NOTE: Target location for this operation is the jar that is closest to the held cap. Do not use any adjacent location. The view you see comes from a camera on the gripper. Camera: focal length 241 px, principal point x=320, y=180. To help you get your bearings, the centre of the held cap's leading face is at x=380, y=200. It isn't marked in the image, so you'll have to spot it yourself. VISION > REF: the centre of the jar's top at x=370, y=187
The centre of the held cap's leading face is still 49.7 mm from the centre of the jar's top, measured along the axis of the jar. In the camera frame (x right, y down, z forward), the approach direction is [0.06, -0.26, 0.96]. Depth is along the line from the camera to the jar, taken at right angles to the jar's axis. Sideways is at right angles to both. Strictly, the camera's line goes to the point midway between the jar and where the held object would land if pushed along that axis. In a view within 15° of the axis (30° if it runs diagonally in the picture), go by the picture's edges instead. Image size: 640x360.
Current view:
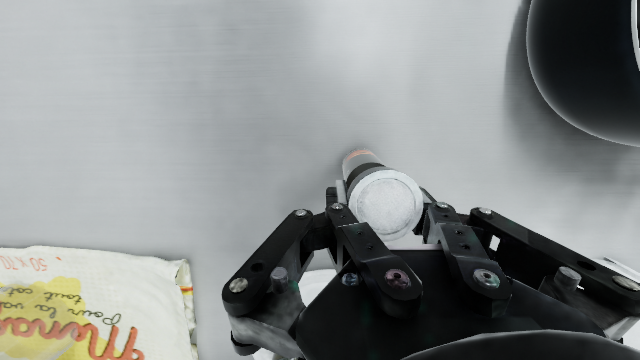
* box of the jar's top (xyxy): [345, 162, 396, 211]
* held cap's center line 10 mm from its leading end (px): x=384, y=205
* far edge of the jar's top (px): x=381, y=208
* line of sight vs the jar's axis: 18°
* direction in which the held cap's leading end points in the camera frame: [0.00, -0.20, 0.98]
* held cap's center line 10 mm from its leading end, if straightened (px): x=383, y=206
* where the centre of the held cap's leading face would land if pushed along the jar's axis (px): x=368, y=179
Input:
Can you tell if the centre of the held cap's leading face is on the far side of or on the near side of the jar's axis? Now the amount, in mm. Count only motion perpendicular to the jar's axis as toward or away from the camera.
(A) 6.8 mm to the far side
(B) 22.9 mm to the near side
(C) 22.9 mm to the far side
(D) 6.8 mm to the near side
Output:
D
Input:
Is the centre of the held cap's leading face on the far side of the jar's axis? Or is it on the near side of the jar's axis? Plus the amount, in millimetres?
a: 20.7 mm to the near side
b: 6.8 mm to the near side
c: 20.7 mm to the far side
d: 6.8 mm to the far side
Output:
b
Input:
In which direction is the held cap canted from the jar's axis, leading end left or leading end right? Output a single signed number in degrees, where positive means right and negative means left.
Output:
-5
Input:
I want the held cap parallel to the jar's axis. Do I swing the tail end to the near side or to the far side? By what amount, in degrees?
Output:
1° to the far side
